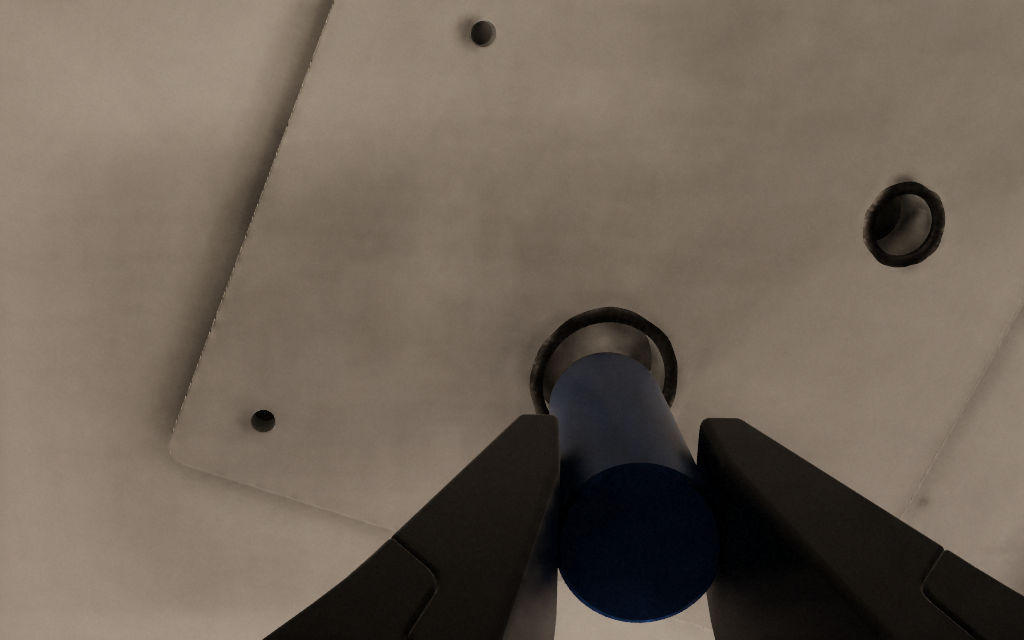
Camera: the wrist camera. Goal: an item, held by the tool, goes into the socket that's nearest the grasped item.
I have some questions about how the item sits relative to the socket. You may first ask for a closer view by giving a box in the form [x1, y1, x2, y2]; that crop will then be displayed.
[450, 200, 890, 640]
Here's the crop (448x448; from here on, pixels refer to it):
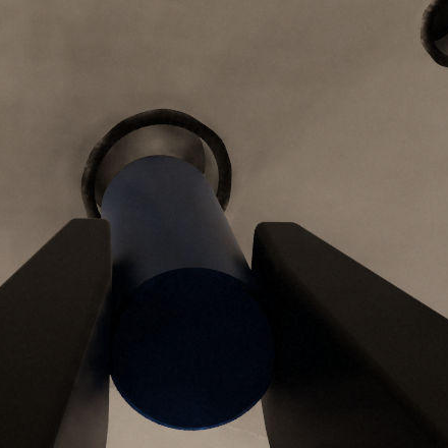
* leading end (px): (158, 210)
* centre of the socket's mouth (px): (157, 185)
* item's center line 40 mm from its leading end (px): (184, 315)
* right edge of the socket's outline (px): (220, 182)
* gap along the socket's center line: 7.1 mm
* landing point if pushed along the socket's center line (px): (147, 192)
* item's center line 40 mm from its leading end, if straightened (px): (248, 357)

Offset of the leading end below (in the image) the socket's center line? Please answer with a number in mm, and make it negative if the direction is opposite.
0.9

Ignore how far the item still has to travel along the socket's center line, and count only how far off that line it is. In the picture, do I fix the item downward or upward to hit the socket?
Fix it upward in the picture.

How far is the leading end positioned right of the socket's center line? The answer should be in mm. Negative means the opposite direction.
-1.5

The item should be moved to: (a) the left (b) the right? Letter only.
b

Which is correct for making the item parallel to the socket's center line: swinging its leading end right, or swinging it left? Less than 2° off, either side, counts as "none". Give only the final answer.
left

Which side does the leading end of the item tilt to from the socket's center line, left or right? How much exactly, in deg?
right, 9.6°

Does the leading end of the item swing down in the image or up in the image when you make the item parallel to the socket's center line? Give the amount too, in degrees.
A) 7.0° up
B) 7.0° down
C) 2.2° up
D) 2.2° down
A

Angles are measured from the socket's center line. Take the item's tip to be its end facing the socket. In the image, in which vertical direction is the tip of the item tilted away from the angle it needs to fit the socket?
Down
